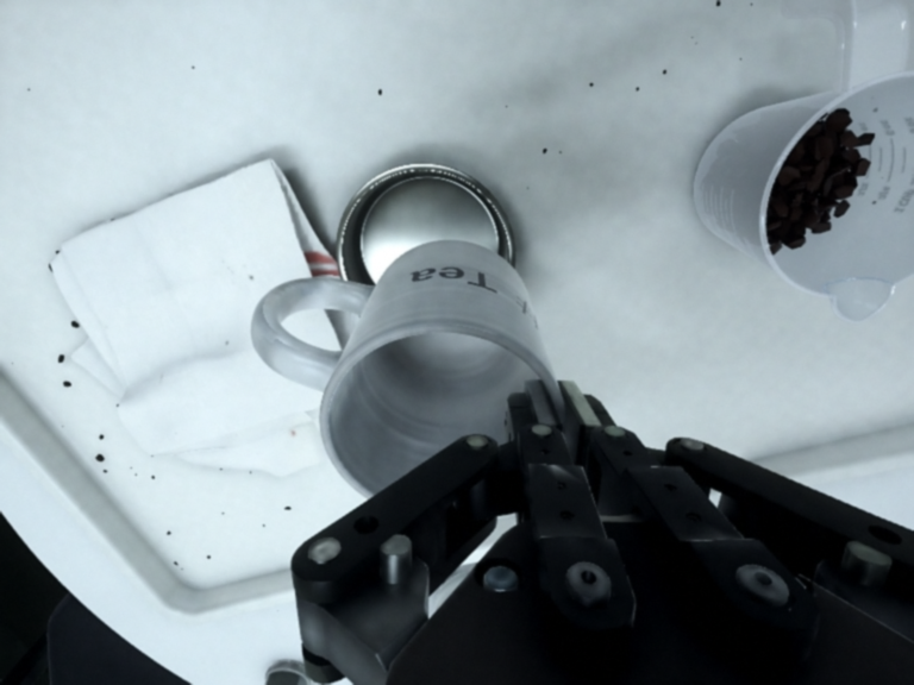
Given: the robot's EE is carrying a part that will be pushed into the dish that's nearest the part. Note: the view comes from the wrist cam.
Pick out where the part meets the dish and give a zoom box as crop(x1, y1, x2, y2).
crop(220, 0, 680, 460)
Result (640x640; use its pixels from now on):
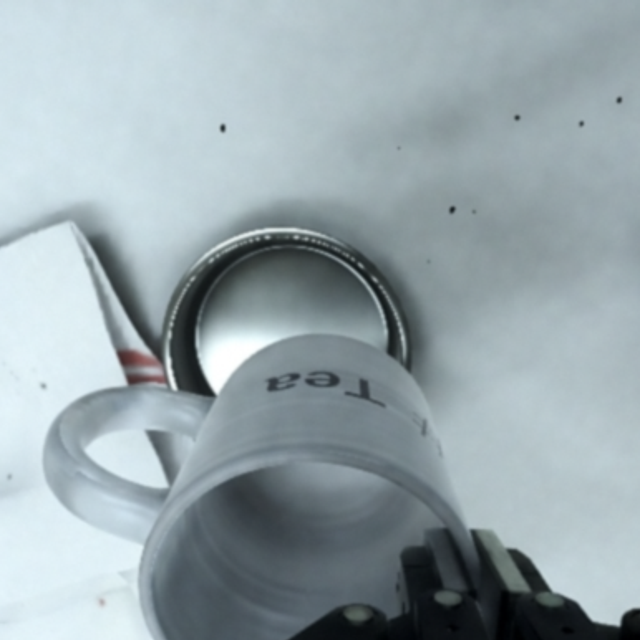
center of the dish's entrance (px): (285, 361)
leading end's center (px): (321, 441)
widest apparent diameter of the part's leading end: 221 px
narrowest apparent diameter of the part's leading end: 200 px
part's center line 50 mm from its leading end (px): (316, 510)
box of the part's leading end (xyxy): [211, 332, 431, 534]
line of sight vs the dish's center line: 15°
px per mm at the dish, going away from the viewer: 2.5
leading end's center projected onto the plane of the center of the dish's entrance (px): (324, 417)

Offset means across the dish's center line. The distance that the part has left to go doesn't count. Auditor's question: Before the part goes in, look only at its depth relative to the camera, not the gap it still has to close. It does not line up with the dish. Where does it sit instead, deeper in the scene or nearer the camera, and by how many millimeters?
Deeper in the scene, 19.2 mm

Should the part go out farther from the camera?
No

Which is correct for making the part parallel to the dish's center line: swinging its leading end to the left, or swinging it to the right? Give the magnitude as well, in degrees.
right, 2°

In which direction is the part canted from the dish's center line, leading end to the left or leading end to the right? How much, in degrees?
left, 2°

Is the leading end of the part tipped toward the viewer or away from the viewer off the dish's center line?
toward

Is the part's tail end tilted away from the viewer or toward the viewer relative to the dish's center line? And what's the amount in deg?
away, 3°
